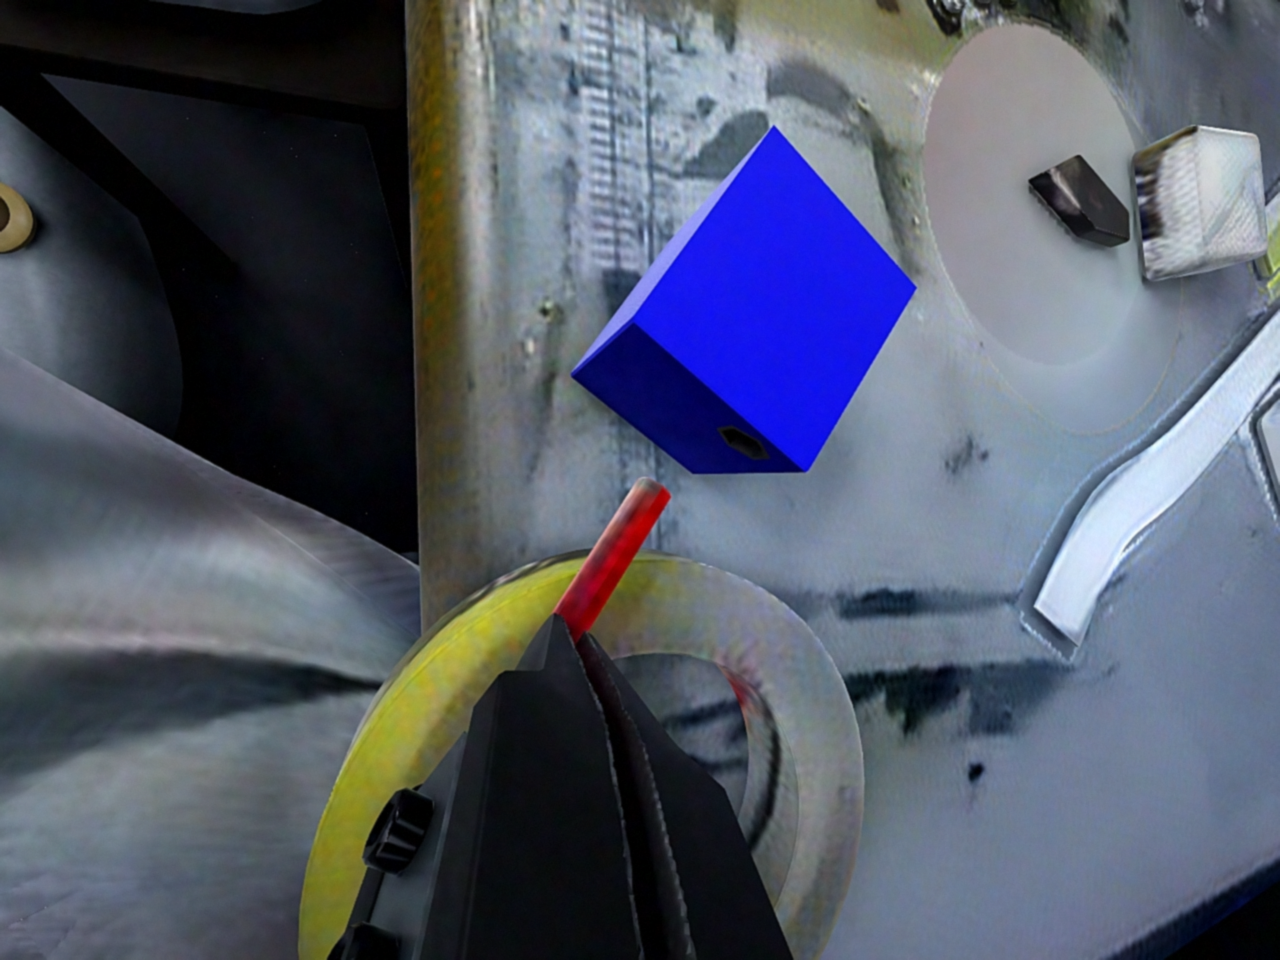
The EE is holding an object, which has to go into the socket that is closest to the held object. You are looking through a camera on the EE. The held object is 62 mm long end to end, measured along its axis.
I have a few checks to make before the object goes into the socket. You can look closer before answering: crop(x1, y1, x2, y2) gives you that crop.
crop(540, 280, 890, 630)
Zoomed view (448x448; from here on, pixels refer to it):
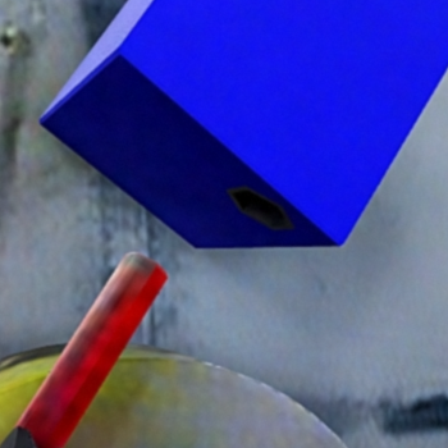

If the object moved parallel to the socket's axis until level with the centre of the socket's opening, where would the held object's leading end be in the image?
[204, 178]

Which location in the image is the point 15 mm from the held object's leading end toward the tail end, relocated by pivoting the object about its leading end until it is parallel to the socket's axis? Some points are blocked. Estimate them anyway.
[89, 352]

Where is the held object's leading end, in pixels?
[148, 262]

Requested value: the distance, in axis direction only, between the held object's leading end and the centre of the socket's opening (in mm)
15.0

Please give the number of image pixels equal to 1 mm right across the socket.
7.1

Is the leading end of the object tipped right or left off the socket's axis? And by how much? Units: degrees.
1° left

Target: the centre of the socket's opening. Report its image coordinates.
[260, 209]

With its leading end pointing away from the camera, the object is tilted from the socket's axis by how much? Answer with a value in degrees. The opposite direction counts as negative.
+1

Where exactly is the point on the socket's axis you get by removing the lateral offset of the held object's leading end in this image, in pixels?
[204, 296]

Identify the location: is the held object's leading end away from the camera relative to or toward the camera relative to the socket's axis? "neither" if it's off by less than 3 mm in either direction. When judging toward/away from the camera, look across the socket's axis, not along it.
neither

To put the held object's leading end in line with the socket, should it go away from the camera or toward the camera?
toward

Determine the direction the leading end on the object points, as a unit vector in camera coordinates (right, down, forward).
[0.53, -0.82, 0.21]

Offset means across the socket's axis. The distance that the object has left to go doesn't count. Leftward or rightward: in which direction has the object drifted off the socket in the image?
Leftward

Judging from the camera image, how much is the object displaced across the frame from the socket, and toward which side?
9.1 mm toward the left
